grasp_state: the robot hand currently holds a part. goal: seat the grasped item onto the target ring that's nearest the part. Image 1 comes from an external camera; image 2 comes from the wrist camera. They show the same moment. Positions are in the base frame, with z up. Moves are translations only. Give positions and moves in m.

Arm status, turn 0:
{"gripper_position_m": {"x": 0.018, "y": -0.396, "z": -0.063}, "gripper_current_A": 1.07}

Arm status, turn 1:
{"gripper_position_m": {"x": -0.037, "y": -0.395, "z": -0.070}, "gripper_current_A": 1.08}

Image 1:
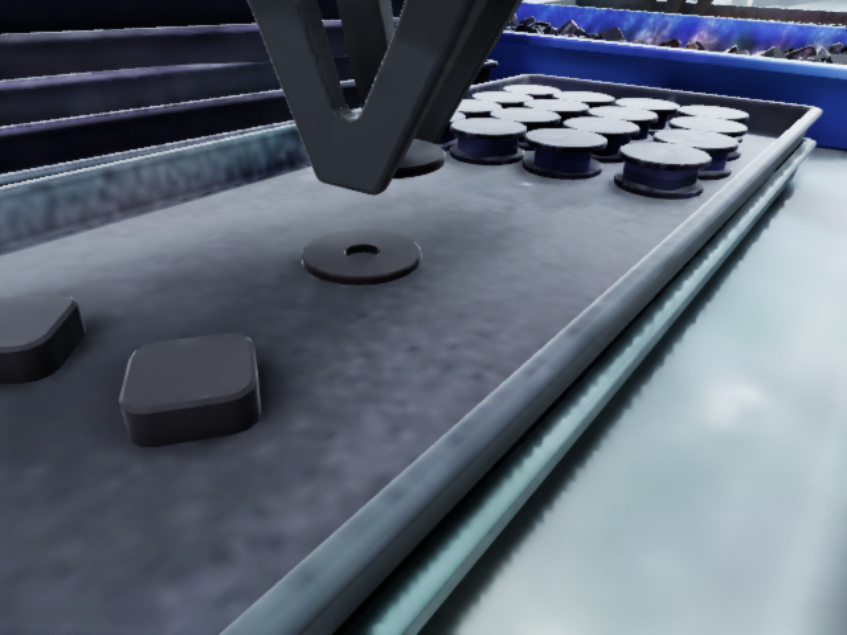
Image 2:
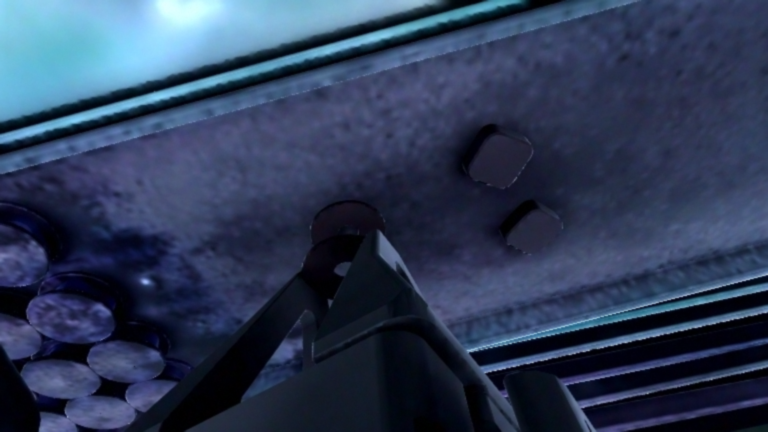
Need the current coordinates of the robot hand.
{"x": -0.037, "y": -0.395, "z": -0.070}

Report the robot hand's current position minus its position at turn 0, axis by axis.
{"x": -0.055, "y": 0.001, "z": -0.007}

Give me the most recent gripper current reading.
1.08 A

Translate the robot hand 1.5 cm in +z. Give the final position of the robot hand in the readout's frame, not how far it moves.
{"x": -0.037, "y": -0.395, "z": -0.055}
